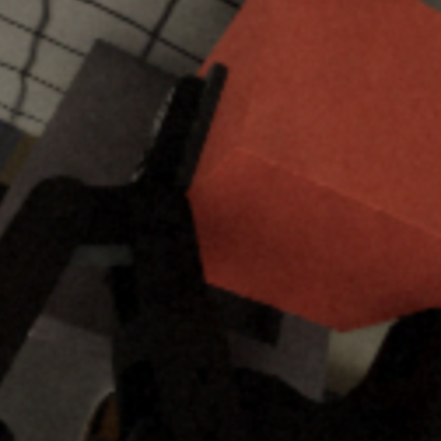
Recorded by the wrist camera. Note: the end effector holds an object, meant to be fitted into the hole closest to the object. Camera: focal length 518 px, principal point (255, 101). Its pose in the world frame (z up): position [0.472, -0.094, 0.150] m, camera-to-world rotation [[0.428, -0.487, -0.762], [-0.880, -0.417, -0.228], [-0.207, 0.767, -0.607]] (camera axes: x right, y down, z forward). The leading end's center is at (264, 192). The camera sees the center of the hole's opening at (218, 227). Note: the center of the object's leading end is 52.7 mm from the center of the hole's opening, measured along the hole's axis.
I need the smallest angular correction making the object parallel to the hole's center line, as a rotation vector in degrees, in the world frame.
[0, -1, 0]
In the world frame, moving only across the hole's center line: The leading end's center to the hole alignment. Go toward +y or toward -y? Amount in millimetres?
-y, 3.2 mm
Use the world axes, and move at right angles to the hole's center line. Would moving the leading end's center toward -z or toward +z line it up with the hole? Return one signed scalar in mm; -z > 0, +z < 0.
5.9
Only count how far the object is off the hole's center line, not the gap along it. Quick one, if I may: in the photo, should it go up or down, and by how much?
Up, 5.0 mm
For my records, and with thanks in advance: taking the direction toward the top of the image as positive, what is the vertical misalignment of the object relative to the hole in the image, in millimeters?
-5.0 mm
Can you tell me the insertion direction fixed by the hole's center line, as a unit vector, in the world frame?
[-1.00, 0.00, 0.00]
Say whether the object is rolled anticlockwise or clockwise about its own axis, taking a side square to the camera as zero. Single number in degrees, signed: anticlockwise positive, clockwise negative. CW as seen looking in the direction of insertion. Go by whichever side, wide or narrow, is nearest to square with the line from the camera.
34
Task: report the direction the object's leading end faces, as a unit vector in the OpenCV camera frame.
[-0.44, 0.50, 0.75]
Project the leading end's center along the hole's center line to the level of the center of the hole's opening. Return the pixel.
(207, 238)
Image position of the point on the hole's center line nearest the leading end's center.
(276, 180)
